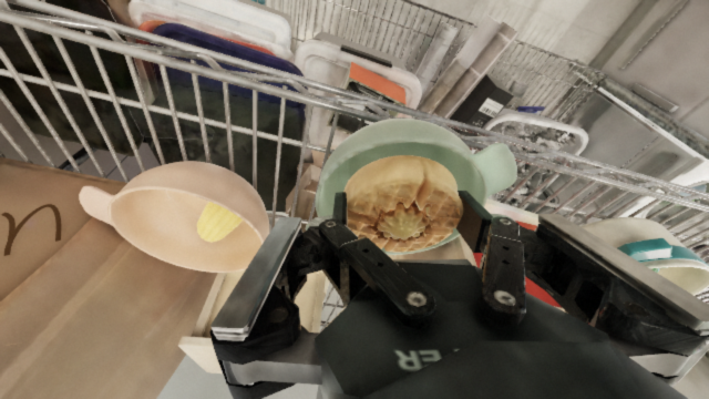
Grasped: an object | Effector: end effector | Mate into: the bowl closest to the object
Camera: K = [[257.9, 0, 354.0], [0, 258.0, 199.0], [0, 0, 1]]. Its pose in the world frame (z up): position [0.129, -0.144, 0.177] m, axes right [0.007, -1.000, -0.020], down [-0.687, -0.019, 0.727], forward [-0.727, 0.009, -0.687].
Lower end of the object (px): (398, 196)
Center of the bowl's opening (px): (398, 210)
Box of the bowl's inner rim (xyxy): [319, 143, 483, 252]
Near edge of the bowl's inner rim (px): (389, 143)
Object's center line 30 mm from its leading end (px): (403, 233)
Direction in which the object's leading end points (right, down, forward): [0.02, -0.74, 0.68]
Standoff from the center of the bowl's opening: 1.9 mm
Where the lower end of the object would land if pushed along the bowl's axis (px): (398, 194)
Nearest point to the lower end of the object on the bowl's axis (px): (398, 212)
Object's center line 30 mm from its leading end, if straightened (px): (403, 233)
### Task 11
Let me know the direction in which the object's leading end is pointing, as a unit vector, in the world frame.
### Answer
[0.01, 0.00, -1.00]
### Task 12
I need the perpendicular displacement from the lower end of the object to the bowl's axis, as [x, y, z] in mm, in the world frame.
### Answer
[-15.6, -2.1, 0.0]
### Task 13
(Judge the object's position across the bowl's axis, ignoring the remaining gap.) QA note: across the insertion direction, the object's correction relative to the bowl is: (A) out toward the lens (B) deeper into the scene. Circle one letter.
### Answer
B
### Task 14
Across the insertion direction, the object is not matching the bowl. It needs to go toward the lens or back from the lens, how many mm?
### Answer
Back from the lens, 15.7 mm.
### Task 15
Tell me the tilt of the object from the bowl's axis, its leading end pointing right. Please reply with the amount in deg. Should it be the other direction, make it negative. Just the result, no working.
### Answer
0
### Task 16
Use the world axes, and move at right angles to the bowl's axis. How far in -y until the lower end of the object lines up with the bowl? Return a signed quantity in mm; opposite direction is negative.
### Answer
2.1
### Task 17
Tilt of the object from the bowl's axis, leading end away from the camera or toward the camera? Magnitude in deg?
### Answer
Toward, 1°
